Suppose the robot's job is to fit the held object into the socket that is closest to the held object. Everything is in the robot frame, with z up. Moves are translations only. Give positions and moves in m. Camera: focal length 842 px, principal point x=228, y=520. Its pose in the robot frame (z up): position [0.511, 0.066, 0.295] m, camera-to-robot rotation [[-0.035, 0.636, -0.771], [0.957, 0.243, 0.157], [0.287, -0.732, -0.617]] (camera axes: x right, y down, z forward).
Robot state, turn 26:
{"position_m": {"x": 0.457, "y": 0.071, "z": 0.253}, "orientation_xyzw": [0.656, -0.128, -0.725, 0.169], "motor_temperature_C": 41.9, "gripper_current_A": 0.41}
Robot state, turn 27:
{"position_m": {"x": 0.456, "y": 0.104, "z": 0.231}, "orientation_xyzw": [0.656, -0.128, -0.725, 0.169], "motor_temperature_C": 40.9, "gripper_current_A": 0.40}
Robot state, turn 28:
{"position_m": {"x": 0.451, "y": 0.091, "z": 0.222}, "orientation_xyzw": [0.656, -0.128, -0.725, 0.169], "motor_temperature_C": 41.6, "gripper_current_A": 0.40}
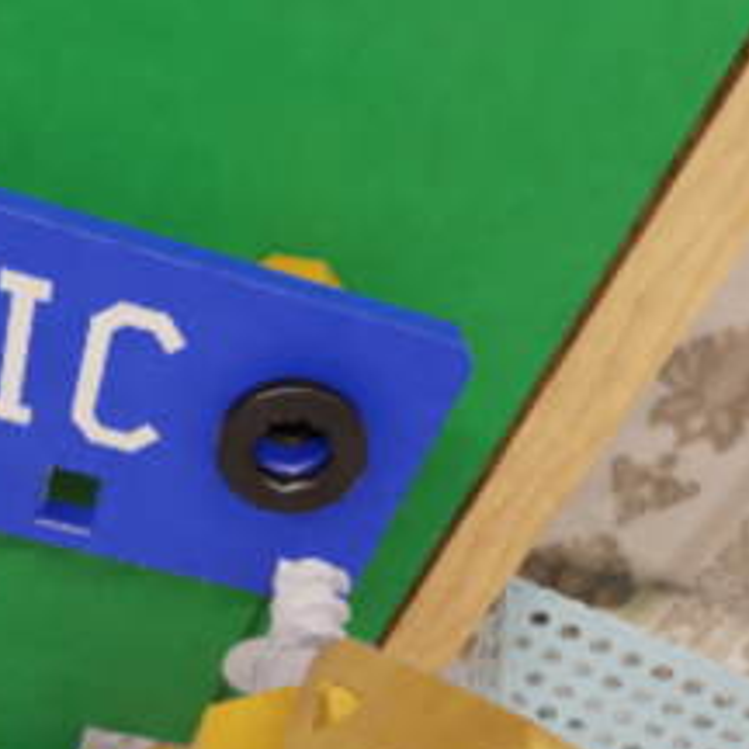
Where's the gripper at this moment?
{"x": 0.451, "y": 0.091, "z": 0.222}
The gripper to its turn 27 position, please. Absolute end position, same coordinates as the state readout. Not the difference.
{"x": 0.456, "y": 0.104, "z": 0.231}
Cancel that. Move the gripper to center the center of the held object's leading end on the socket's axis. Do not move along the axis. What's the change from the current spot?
{"x": 0.000, "y": -0.003, "z": 0.002}
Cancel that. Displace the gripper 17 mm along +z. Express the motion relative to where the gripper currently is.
{"x": 0.000, "y": 0.000, "z": 0.017}
